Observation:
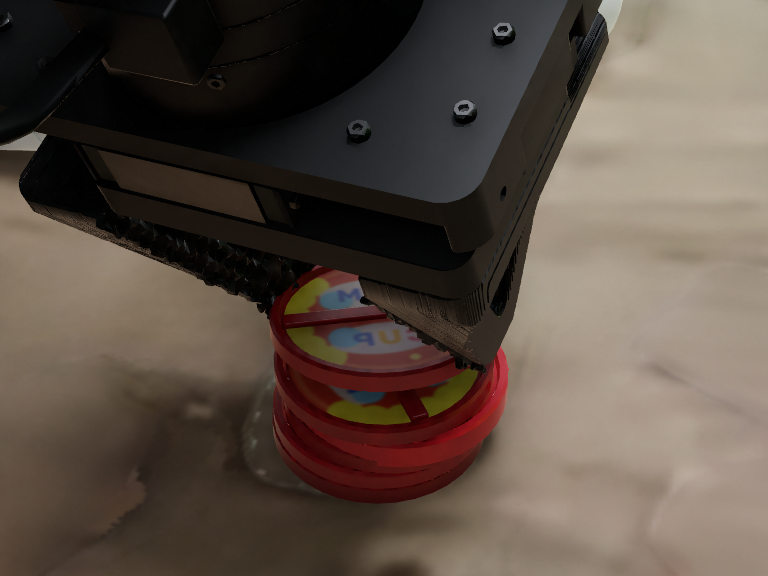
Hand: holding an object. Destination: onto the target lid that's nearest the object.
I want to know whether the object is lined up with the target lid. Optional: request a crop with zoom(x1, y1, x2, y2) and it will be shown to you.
zoom(240, 196, 620, 576)
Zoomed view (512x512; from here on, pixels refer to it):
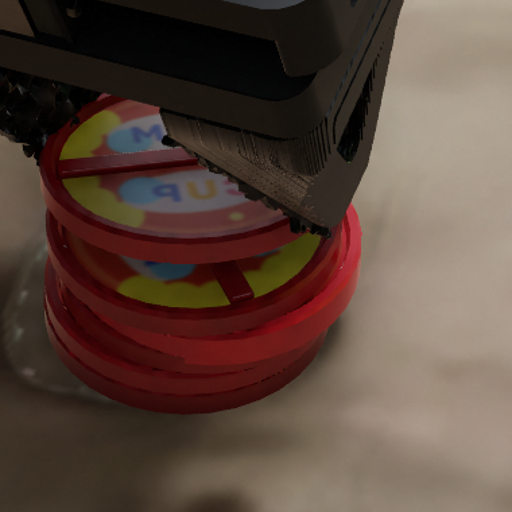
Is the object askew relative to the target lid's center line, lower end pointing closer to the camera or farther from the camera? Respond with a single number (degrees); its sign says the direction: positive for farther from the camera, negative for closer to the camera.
-7.6
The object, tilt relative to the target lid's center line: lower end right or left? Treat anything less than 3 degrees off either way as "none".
none
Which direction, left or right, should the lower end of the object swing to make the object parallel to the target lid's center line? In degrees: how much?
0.4 degrees left
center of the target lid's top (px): [194, 210]
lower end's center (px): [191, 174]
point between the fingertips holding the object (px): [203, 159]
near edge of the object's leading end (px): [192, 264]
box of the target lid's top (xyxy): [45, 116, 342, 317]
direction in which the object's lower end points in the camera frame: [0.02, 0.85, 0.53]
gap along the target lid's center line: 7.8 mm
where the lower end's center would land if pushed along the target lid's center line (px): [192, 208]
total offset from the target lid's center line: 0.4 mm
